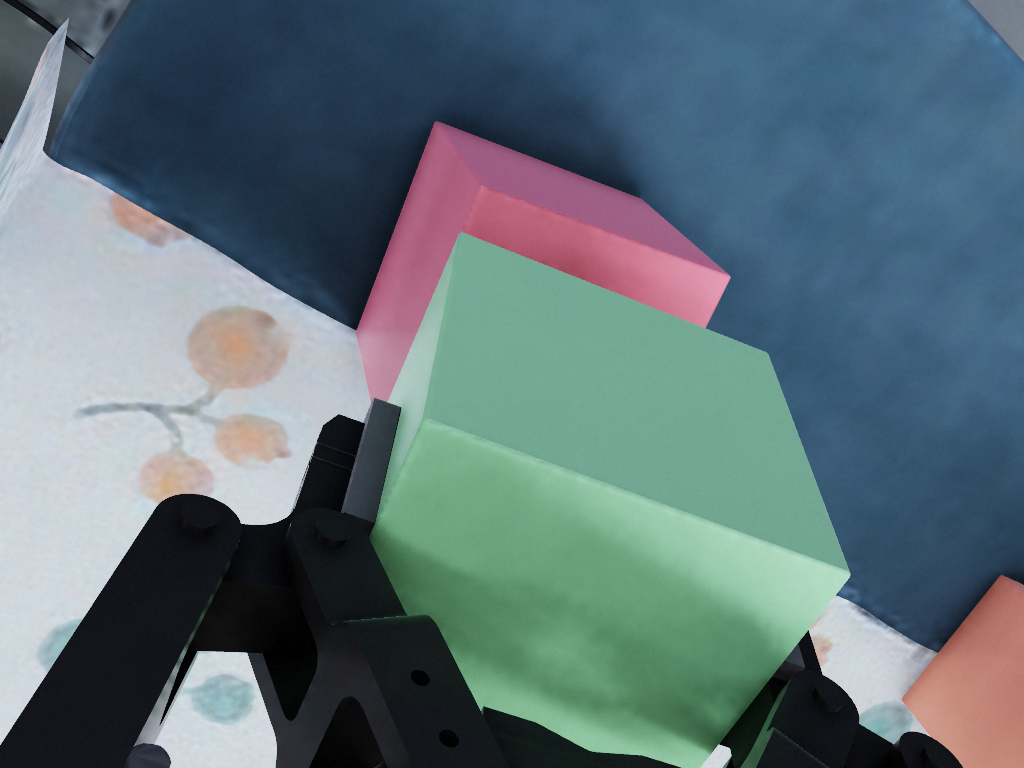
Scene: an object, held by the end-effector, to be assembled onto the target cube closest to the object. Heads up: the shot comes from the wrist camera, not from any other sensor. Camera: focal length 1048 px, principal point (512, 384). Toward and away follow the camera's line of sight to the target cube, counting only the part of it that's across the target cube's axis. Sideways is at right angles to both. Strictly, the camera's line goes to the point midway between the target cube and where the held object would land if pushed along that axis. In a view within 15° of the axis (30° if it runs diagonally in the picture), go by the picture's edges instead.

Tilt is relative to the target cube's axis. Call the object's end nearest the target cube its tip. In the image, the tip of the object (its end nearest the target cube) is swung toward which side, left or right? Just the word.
right
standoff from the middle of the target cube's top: 0.0346 m
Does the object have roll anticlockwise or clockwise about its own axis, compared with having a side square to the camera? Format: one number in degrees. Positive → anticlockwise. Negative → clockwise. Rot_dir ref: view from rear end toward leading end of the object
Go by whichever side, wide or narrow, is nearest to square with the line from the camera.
-24
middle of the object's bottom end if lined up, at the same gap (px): (594, 423)
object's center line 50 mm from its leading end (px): (548, 577)
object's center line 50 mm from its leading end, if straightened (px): (618, 555)
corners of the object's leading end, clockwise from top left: (460, 228), (769, 352), (621, 585), (349, 490)
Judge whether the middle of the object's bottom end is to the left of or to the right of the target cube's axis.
left
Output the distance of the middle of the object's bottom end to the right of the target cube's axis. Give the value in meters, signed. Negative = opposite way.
-0.0089
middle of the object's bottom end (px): (549, 424)
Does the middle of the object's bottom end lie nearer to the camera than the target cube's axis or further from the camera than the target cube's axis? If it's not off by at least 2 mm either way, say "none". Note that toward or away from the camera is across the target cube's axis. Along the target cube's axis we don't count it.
nearer
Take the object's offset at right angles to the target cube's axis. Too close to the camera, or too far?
Too close.
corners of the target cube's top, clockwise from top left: (480, 183), (734, 275), (618, 505), (375, 443)
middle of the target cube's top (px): (555, 359)
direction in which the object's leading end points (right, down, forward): [0.03, -0.51, 0.86]
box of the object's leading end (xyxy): [349, 228, 769, 585]
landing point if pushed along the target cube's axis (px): (515, 360)
